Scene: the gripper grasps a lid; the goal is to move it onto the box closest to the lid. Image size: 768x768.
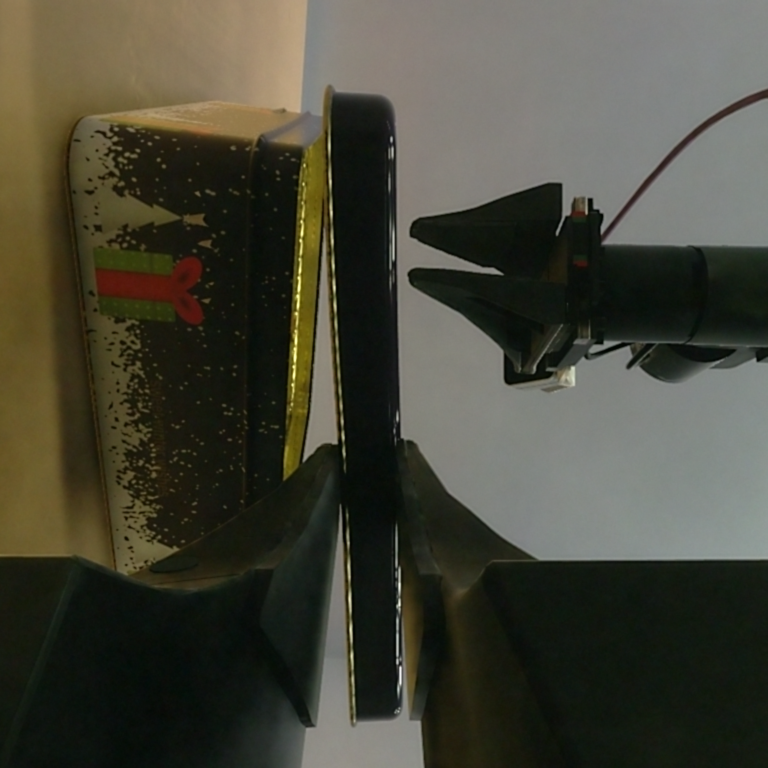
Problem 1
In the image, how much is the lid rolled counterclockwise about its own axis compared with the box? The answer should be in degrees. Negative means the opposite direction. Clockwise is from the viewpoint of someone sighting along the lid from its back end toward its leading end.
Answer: -11
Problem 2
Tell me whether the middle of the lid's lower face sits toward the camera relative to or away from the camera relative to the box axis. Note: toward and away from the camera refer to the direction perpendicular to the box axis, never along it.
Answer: Toward
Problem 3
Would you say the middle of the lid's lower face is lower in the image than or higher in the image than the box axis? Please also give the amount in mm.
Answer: Lower, 12.5 mm
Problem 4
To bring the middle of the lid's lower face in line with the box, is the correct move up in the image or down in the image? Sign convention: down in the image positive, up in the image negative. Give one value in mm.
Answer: -12.5
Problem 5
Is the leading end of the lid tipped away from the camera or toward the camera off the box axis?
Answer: Away
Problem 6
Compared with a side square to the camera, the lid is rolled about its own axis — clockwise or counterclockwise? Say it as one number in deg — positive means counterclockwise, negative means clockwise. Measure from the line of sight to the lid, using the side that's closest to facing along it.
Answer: 16
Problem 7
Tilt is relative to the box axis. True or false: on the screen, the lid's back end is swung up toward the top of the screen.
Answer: True
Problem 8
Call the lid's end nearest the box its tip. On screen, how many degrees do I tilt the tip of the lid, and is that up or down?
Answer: 6°, up
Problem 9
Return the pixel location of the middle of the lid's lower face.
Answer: [349, 375]
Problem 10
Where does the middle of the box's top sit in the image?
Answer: [307, 340]
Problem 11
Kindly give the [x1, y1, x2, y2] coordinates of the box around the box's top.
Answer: [274, 115, 332, 641]
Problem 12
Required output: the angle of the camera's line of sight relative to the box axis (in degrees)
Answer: 87°
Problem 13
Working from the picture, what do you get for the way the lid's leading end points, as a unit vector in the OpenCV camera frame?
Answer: [-1.00, 0.02, -0.01]
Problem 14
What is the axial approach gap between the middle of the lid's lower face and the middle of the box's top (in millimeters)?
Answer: 18.7 mm
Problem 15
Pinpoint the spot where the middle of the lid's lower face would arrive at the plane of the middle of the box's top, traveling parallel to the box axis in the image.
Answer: [300, 370]
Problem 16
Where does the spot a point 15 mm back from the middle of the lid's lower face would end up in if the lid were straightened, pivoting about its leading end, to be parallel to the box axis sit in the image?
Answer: [388, 378]
